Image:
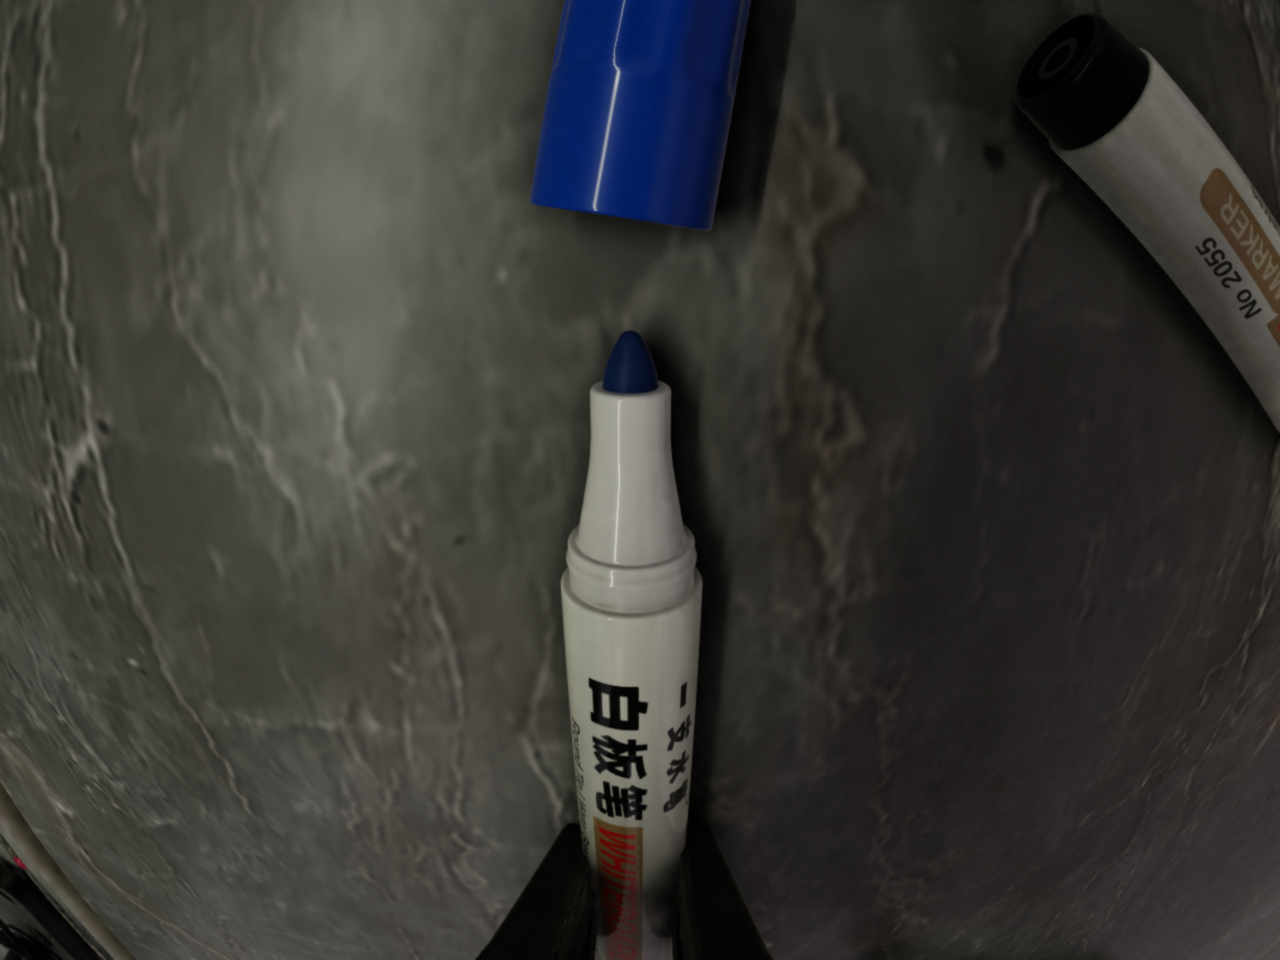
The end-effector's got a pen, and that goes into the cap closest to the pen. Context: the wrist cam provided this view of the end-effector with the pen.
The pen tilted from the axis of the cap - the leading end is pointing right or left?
Left

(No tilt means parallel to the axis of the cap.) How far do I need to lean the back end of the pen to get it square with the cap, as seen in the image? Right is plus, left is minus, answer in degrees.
-9°

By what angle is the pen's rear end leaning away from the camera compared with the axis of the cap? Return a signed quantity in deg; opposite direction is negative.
-1

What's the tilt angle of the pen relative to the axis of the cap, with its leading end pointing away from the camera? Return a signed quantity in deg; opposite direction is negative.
1

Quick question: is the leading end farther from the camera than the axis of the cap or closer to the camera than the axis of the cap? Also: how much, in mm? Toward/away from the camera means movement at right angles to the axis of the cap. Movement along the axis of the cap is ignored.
Hard to tell from this view: somewhere between 2 mm closer and 11 mm farther. I'd look again from closer, or from another side.

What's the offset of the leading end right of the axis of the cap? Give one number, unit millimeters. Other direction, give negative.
2

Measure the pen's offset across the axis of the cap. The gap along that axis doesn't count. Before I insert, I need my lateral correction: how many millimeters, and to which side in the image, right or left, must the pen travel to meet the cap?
2 mm, left
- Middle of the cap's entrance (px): [620, 215]
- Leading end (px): [630, 330]
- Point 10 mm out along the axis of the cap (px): [601, 339]
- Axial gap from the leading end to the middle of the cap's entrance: 9 mm
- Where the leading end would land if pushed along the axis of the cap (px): [648, 219]
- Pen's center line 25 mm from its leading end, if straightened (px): [591, 584]
